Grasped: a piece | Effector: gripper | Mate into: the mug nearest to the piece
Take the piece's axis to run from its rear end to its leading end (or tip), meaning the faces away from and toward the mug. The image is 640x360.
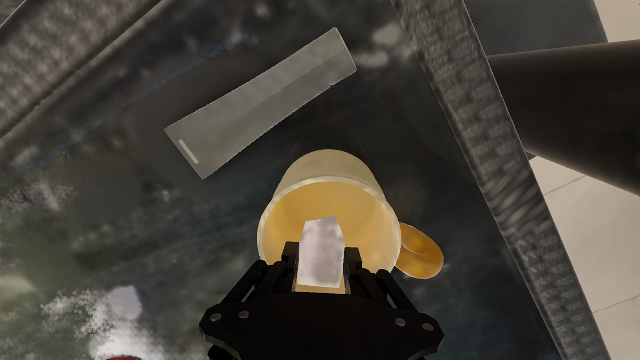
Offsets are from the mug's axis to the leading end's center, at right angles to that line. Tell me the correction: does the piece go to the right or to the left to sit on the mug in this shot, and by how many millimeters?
To the right, 3.8 millimeters
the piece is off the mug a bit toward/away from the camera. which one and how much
toward, 1.5 mm
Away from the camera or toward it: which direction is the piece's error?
Toward the camera.
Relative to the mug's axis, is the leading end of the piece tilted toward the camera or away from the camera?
Toward
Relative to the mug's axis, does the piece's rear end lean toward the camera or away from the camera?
Away
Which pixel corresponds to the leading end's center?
x=322, y=246
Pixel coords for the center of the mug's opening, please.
x=328, y=245
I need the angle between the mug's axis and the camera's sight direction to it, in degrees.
33°
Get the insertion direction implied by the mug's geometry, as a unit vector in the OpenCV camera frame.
[0.03, -0.35, 0.94]
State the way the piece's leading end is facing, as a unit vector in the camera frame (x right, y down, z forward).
[0.03, -0.48, 0.87]
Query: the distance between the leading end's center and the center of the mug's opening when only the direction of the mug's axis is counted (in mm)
4.0 mm
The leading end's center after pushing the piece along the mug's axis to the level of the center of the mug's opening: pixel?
x=322, y=242
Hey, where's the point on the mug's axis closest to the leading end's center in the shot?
x=328, y=248
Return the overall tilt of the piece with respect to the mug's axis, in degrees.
9°
